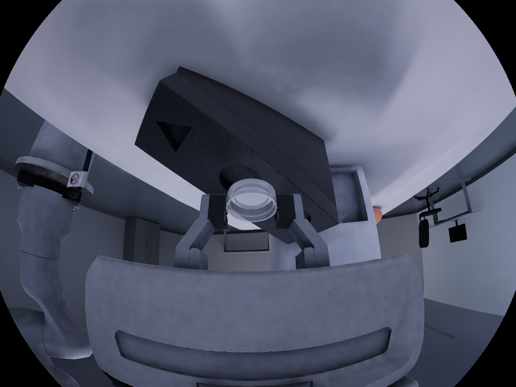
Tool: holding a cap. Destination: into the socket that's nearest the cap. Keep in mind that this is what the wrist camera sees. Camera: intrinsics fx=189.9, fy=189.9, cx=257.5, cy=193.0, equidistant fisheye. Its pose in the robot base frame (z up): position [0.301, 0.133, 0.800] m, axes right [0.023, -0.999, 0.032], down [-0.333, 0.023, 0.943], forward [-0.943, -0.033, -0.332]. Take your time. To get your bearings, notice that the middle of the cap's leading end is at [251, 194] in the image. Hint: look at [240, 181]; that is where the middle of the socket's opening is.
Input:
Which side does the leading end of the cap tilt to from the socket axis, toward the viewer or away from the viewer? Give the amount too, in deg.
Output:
Toward, 2°

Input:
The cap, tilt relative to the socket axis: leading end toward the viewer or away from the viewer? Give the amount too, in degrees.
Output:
Toward, 2°

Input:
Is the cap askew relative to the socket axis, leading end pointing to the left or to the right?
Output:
Left

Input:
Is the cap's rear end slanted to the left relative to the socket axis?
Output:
No

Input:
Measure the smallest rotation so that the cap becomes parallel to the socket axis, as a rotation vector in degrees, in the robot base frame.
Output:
[-9, 4, 3]

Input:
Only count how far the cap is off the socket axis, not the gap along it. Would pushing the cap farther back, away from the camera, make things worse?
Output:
No

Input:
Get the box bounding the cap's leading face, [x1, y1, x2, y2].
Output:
[227, 177, 275, 207]

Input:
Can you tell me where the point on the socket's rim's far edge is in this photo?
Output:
[236, 195]

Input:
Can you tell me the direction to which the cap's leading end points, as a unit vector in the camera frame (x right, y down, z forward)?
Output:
[-0.02, -0.77, 0.63]

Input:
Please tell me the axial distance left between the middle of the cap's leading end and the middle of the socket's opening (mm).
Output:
15.7 mm

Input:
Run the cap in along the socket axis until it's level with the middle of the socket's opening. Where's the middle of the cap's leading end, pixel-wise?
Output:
[255, 178]

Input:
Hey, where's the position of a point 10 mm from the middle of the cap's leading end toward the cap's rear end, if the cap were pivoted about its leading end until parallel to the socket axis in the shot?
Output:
[248, 205]
